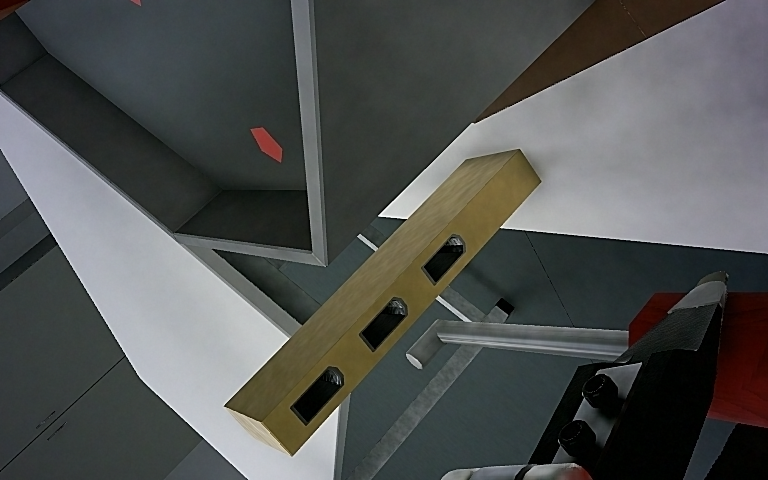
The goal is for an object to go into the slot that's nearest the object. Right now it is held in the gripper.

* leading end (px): (426, 342)
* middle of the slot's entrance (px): (385, 322)
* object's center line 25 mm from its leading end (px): (465, 346)
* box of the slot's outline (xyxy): [363, 300, 404, 348]
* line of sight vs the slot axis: 30.4°
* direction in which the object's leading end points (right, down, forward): [-0.42, 0.06, 0.91]
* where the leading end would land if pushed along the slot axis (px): (394, 337)
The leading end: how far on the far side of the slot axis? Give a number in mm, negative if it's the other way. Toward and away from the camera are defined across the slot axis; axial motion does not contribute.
4.4
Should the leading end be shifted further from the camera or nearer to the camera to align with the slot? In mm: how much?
nearer, 4.4 mm
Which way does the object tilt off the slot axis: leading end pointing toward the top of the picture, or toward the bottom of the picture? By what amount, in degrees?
down, 0.8°
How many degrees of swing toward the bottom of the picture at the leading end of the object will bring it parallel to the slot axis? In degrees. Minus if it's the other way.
-0.8
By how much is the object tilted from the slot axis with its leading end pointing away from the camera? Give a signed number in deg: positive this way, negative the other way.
5.6
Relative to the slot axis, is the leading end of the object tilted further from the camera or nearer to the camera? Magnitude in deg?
further, 5.6°
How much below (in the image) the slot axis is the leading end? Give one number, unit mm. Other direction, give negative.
4.7
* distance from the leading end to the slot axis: 6.4 mm
